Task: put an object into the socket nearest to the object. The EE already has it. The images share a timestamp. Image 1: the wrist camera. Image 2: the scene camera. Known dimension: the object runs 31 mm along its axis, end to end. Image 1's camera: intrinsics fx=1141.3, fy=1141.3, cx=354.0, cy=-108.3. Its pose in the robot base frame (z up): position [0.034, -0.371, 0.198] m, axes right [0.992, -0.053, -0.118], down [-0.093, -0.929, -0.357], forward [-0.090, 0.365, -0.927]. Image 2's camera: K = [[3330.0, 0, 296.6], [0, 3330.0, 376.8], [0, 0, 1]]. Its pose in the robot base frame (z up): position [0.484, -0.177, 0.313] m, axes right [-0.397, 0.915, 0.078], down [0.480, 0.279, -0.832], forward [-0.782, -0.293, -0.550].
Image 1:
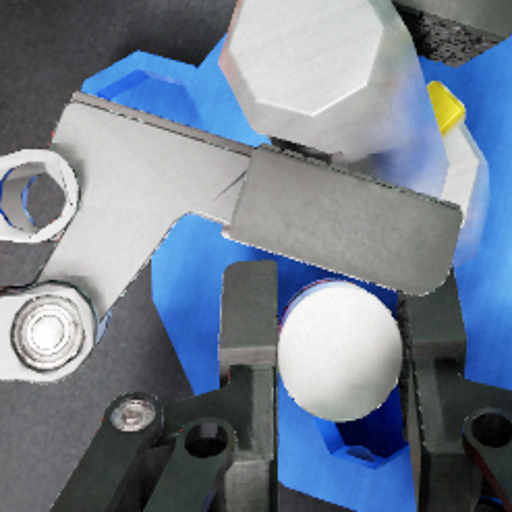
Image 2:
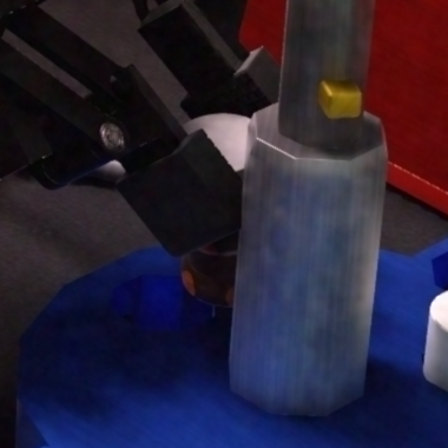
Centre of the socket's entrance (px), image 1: (368, 403)
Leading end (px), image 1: (331, 335)
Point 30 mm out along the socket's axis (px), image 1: (346, 415)
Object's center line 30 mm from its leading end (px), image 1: (340, 352)
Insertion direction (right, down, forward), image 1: [0.12, 0.36, 0.93]
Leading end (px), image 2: (232, 279)
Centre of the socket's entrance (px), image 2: (163, 302)
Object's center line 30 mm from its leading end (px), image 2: (218, 147)
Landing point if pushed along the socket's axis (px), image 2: (230, 306)
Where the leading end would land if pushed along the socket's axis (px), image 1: (335, 334)
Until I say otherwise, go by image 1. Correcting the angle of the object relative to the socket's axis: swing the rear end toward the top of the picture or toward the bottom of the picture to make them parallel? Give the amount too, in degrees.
Up, 4°
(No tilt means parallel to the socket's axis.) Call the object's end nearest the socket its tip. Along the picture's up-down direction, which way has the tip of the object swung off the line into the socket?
Upward
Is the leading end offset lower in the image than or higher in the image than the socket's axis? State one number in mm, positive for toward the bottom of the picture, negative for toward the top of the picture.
-10.8
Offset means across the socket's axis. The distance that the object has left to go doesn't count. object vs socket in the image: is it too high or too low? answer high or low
high
